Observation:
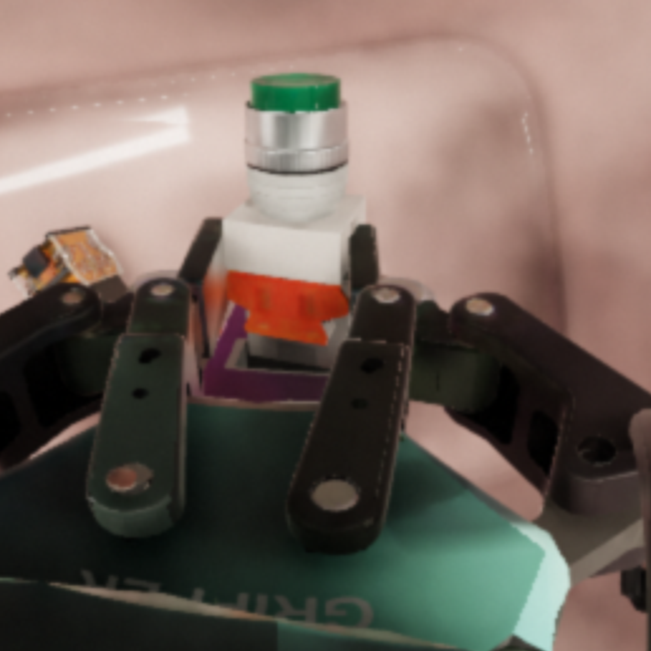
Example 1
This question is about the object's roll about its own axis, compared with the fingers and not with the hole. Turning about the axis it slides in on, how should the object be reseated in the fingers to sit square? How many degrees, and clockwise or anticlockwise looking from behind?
15 degrees anticlockwise
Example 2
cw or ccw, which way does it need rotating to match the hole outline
ccw
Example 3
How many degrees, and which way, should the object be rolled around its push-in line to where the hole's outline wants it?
11° counterclockwise.
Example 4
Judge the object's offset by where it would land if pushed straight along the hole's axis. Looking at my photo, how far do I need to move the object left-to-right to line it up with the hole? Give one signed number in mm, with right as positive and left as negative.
-1.6 mm
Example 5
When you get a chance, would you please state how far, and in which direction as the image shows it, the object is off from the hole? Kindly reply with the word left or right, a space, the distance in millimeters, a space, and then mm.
right 1.6 mm
